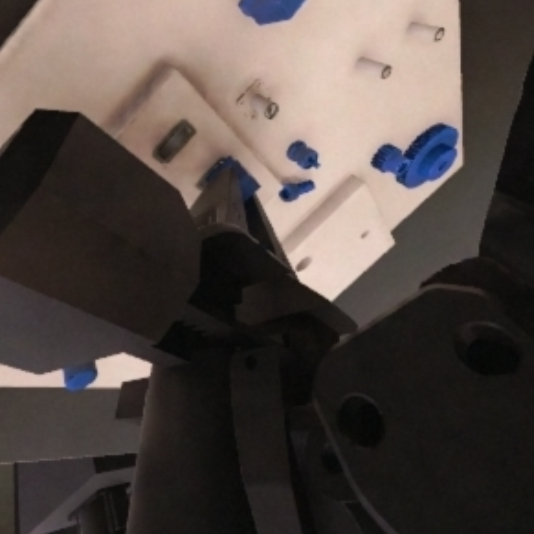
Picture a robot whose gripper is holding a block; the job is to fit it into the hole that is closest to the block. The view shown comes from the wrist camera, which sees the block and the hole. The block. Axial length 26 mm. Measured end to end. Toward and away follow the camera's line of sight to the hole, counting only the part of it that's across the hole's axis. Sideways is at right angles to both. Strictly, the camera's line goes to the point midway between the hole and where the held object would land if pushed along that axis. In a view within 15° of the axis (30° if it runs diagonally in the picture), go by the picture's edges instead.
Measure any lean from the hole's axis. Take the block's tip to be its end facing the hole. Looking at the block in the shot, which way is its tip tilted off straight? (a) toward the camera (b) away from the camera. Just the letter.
b
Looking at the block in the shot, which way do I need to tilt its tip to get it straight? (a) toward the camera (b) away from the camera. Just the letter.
a
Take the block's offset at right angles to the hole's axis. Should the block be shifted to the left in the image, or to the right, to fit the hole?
It should be shifted to the left.
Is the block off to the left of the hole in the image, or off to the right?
It's off to the right.
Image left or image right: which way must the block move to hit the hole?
Image left
